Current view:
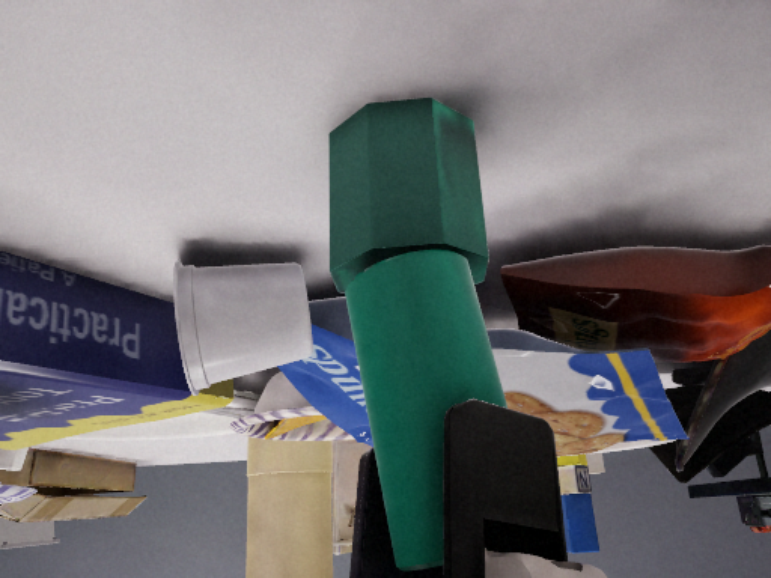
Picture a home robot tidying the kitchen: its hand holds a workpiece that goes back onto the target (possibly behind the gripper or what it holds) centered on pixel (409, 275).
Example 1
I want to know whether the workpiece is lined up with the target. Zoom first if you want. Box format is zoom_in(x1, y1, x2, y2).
zoom_in(250, 50, 630, 430)
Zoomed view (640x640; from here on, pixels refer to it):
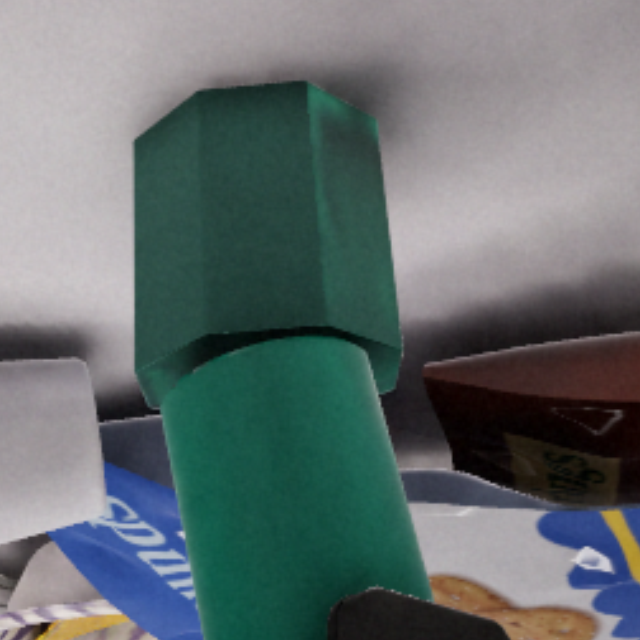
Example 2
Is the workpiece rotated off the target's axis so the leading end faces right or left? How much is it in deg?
11° left
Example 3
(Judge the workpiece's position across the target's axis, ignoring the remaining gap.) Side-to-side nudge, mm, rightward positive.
1 mm
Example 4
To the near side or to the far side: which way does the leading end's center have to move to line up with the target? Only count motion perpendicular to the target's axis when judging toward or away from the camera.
far side
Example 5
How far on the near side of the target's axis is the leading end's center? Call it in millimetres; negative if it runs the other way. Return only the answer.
8
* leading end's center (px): [263, 382]
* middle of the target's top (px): [269, 380]
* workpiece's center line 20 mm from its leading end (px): [300, 519]
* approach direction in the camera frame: [-0.05, -0.94, 0.34]
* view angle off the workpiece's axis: 69°
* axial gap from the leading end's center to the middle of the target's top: 3 mm
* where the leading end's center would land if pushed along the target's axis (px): [261, 360]
